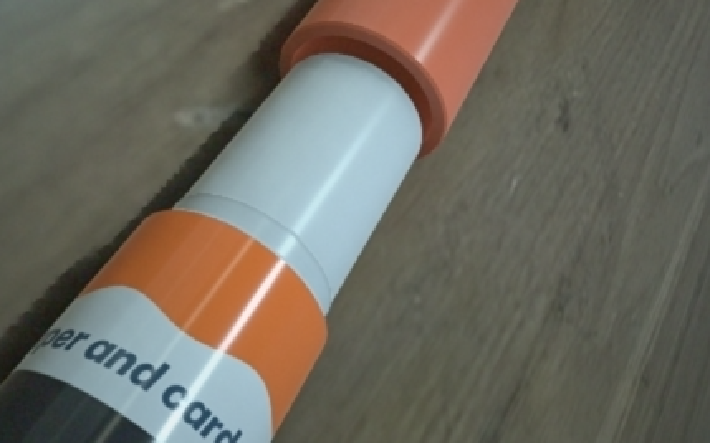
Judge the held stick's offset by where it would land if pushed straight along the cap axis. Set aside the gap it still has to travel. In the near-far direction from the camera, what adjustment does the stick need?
Move it nearer the camera.
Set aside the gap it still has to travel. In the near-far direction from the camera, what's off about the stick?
It's too far from the camera.
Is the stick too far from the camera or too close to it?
Too far from the camera, by 1.7 mm.
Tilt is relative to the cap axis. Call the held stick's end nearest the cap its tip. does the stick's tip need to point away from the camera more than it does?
no
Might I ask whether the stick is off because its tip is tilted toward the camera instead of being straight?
No
